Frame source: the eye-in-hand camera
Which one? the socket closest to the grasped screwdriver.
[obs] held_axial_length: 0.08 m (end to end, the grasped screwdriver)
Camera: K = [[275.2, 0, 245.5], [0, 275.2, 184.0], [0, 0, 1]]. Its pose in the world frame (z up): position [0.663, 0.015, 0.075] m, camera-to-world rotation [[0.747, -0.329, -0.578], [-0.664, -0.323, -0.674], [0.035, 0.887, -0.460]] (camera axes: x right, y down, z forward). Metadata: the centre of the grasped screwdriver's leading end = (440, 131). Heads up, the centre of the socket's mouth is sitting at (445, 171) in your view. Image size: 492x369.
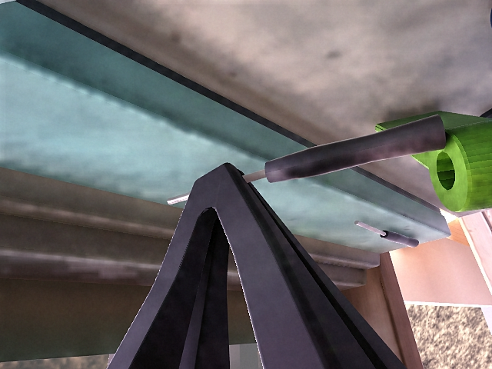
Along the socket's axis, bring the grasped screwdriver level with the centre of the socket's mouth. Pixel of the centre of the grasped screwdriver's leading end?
(444, 130)
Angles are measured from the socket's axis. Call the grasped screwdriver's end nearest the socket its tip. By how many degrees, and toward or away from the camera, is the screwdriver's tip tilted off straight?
10 degrees, toward the camera.
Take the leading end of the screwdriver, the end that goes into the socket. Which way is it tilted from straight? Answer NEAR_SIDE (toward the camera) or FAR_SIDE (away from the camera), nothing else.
NEAR_SIDE
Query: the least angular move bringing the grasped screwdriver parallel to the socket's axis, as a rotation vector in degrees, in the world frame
[2, 4, -9]
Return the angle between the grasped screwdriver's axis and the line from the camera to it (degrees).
79 degrees
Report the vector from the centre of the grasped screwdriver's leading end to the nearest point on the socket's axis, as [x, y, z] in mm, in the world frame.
[-2.7, -6.2, 6.1]
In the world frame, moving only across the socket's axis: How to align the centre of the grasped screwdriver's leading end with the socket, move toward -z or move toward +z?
+z
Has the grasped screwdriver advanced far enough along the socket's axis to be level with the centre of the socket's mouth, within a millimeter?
yes
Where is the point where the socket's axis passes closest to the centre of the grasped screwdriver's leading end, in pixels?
(441, 171)
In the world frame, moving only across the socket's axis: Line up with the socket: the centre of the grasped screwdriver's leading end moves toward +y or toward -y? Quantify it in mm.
-y, 6.2 mm
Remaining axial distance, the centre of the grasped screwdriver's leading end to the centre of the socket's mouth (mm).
0.7 mm
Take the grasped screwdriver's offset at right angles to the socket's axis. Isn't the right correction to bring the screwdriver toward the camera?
No
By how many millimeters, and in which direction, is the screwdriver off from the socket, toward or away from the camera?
3.1 mm toward the camera
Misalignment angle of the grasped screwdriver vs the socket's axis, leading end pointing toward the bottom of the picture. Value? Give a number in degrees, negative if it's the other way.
0
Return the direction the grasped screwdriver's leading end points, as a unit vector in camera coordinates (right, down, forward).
[0.89, -0.16, -0.43]
